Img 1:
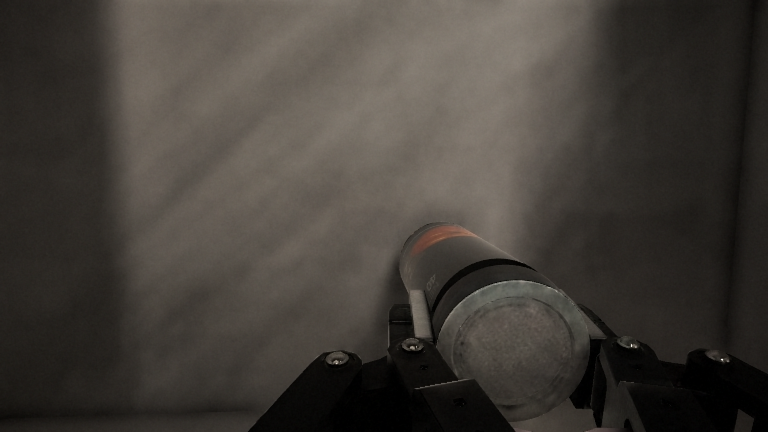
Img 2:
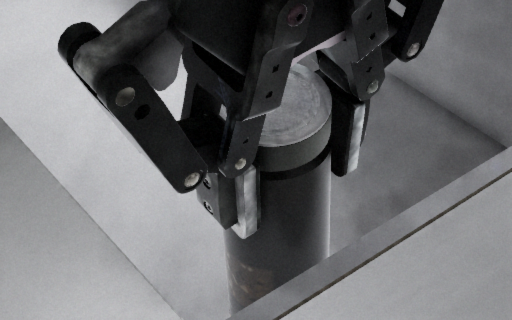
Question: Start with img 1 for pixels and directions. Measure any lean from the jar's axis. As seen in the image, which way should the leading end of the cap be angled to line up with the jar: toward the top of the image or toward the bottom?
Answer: bottom

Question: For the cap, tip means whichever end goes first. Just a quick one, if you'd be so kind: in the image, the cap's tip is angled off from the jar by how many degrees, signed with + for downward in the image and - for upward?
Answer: -6°

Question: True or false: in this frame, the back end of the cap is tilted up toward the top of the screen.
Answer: False

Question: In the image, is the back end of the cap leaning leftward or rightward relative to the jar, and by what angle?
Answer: Leftward, 3°

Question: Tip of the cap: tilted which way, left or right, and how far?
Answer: 3° to the right

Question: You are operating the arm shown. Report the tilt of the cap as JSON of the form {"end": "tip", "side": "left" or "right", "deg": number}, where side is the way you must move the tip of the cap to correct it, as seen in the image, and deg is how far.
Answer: {"end": "tip", "side": "left", "deg": 3}
